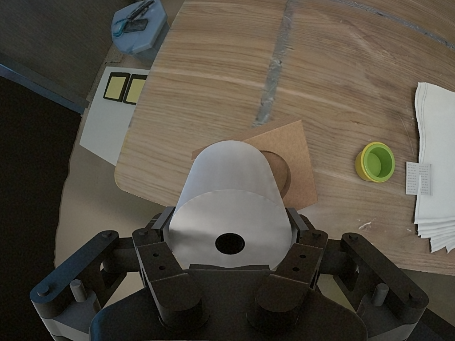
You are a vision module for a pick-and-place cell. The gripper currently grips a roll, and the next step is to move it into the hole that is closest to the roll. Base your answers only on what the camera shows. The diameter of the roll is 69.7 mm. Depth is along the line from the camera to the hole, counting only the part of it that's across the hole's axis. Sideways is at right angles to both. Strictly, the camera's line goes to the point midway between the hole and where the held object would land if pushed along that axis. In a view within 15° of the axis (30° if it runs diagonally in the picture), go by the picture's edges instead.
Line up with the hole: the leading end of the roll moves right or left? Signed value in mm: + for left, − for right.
-22.8
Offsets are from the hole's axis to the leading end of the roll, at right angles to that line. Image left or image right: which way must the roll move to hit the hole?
Image right
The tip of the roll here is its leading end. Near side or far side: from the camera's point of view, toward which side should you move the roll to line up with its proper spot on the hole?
Far side
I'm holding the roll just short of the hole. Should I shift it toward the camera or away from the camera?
I should shift it away from the camera.
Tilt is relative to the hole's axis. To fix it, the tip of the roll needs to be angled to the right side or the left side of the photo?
It needs to be angled to the left side.
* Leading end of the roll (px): (230, 179)
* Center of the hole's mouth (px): (258, 183)
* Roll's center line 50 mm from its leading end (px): (230, 212)
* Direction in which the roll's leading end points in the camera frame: [0.02, -0.41, 0.91]
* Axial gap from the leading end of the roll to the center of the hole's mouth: 28.0 mm
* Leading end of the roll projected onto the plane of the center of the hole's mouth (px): (227, 166)
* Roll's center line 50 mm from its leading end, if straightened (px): (239, 212)
